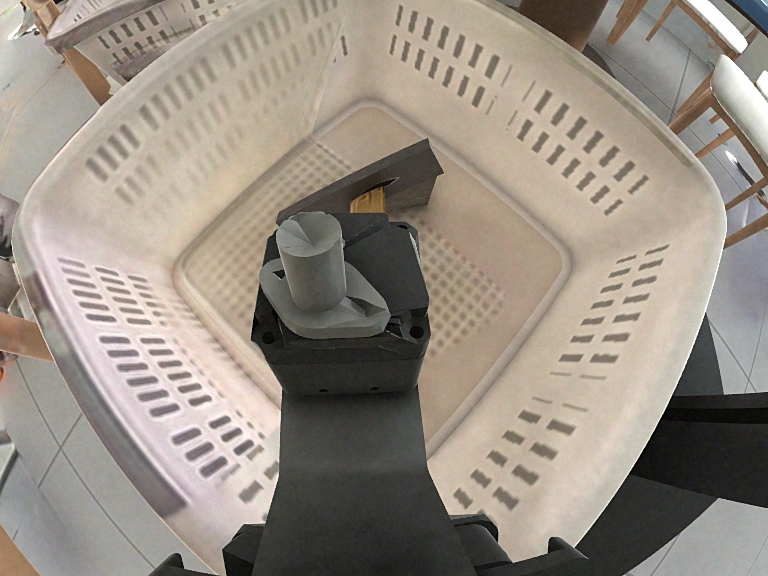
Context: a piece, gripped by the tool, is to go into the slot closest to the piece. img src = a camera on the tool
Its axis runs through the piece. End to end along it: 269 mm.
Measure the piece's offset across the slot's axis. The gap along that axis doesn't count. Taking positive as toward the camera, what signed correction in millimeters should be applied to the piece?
+5.7 mm
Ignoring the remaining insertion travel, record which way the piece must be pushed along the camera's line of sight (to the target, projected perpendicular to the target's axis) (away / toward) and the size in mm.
Toward, 5.7 mm
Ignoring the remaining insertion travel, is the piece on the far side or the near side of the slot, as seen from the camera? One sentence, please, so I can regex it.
It is on the far side.
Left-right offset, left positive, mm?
9.5 mm
